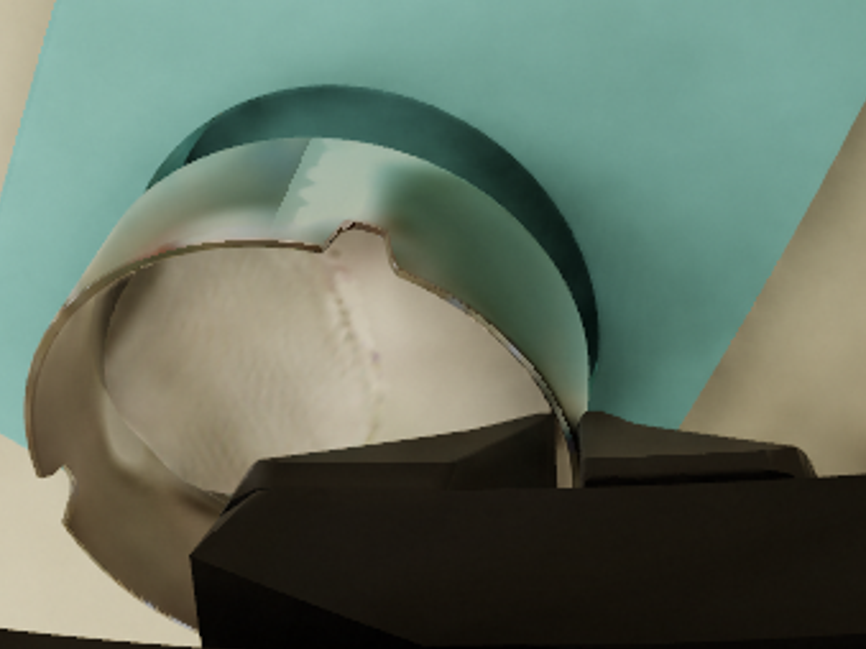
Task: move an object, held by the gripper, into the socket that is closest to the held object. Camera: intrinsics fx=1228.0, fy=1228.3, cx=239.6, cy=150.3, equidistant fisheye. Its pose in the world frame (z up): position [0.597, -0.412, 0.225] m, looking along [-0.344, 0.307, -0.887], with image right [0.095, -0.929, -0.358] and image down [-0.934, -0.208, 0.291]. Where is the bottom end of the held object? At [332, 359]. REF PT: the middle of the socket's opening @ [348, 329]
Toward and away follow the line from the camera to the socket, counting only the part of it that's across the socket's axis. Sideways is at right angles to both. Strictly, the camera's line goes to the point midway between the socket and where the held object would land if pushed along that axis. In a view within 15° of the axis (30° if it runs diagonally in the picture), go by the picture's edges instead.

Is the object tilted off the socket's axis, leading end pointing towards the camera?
Yes

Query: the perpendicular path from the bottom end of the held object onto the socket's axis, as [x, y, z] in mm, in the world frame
[0.6, 0.5, 0.0]

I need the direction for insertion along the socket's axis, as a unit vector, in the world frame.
[0.00, 0.00, -1.00]

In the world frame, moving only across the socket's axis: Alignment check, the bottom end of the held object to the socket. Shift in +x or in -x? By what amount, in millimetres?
+x, 0.6 mm

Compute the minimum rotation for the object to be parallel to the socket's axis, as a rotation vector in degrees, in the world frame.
[-7, 9, 0]

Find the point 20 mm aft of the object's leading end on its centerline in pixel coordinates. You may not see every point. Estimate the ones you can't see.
[307, 439]

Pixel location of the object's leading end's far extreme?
[229, 504]

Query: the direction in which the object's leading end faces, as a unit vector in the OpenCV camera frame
[0.25, -0.45, 0.86]

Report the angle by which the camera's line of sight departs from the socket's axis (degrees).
30°

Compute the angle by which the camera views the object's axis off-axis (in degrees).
38°

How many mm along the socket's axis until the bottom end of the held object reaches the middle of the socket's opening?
10.2 mm

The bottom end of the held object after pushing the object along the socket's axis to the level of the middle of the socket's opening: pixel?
[350, 333]
